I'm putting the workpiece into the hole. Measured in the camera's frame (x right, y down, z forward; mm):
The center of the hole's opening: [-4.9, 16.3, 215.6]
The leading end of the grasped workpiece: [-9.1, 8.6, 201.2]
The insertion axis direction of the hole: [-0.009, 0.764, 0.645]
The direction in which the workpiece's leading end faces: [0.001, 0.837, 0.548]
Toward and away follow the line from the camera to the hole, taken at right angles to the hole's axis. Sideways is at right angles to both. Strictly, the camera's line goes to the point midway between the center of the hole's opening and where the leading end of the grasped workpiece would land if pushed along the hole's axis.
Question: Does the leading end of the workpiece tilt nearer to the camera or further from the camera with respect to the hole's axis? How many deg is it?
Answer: nearer, 7°
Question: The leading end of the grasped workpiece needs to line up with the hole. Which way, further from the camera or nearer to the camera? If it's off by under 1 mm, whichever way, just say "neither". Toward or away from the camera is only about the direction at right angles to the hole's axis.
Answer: further
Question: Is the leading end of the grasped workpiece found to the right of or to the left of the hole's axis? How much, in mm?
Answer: left, 4.5 mm
